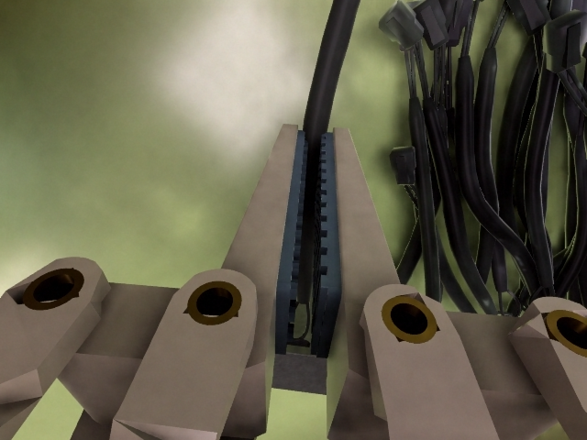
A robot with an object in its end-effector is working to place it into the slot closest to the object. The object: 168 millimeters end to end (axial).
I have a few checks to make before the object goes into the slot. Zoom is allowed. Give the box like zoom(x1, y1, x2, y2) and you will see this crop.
zoom(240, 260, 340, 360)
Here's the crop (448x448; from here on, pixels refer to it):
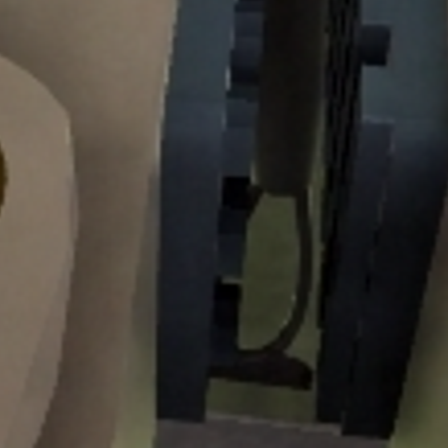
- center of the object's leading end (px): [244, 361]
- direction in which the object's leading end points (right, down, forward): [-0.10, 0.84, 0.53]
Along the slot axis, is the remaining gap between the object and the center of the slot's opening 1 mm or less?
yes
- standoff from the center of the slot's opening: 0.5 mm
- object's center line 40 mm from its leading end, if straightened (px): [302, 11]
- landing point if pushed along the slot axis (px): [243, 365]
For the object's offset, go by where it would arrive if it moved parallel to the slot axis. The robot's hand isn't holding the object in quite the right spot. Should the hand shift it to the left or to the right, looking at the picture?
It should shift it to the right.
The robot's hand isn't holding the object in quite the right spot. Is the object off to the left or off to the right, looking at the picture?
It's off to the left.
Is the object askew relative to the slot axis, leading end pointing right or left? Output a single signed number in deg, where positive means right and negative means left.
0
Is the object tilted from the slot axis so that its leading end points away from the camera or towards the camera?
away
